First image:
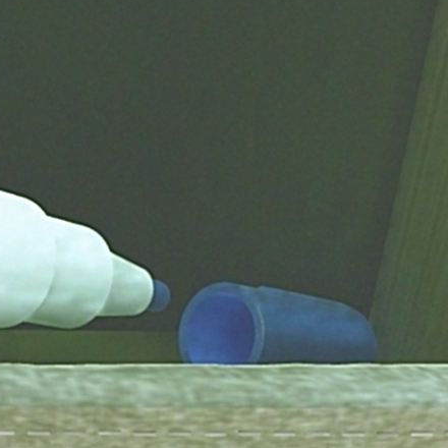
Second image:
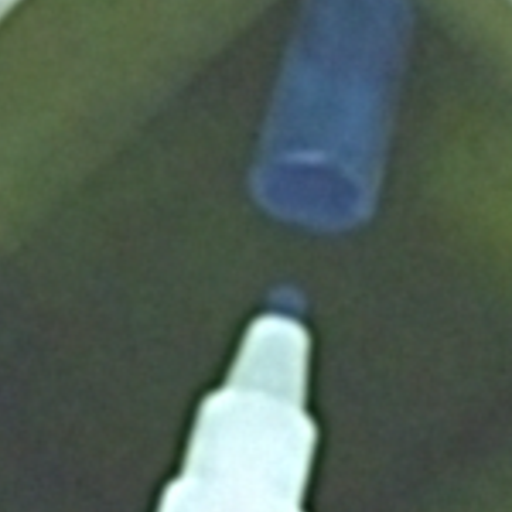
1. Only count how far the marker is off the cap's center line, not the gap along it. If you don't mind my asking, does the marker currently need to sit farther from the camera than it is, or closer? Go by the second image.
farther
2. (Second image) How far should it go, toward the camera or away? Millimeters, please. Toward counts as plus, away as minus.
-5.3 mm
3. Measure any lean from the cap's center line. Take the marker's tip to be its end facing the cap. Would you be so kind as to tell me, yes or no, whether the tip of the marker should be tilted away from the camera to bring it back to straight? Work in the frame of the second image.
No
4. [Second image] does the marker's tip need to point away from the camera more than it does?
no
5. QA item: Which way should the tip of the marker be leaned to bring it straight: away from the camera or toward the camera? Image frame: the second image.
The tip should be leaned 3.4° toward the camera.
